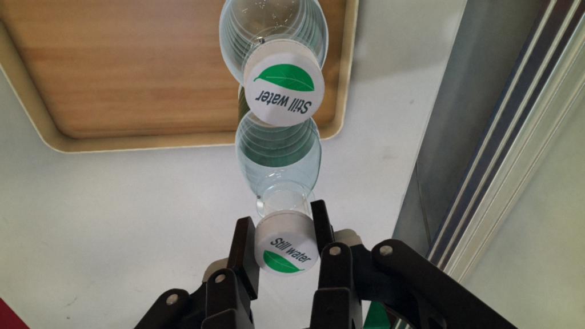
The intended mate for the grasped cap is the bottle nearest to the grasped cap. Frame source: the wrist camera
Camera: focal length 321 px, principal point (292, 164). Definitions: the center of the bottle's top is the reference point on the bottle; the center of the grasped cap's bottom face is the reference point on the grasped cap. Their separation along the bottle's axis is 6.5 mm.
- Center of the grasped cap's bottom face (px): (286, 233)
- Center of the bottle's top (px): (288, 224)
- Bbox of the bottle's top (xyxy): [264, 207, 311, 240]
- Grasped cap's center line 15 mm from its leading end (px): (287, 255)
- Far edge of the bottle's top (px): (290, 239)
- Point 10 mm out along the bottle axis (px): (290, 239)
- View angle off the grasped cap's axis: 43 deg
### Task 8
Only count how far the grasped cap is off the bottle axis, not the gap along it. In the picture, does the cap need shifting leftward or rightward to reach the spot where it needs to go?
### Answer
It needs shifting rightward.
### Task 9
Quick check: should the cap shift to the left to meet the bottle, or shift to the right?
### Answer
It should shift to the right.
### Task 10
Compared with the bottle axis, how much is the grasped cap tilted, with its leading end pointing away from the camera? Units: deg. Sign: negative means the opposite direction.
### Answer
7
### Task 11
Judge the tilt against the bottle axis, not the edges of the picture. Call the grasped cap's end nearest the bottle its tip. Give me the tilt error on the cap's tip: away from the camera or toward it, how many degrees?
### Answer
Away from the camera, 7°
